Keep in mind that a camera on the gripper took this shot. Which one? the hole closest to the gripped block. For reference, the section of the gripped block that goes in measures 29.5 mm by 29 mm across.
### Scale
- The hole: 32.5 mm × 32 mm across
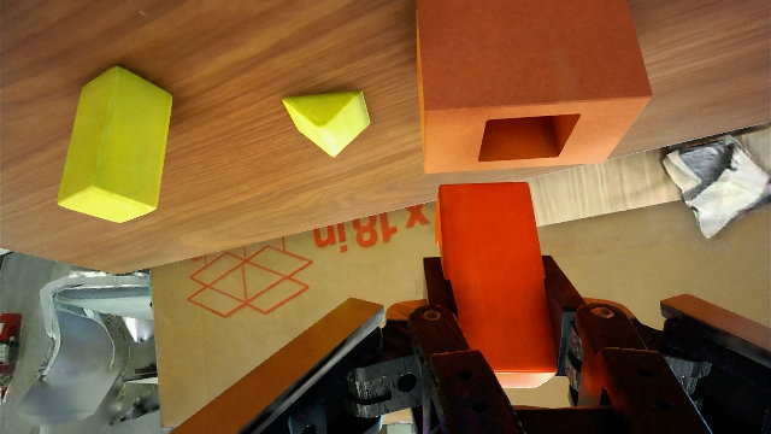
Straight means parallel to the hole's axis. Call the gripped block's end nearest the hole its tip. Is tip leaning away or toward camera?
away
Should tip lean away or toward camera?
toward
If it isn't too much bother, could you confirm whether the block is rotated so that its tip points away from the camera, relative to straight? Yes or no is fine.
Yes
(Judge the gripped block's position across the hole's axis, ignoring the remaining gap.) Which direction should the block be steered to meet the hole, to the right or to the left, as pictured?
It should be steered to the right.
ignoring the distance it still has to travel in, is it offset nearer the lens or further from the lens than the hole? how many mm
nearer the lens, 9 mm
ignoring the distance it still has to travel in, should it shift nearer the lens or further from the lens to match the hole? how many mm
further from the lens, 9 mm
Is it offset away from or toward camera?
Toward
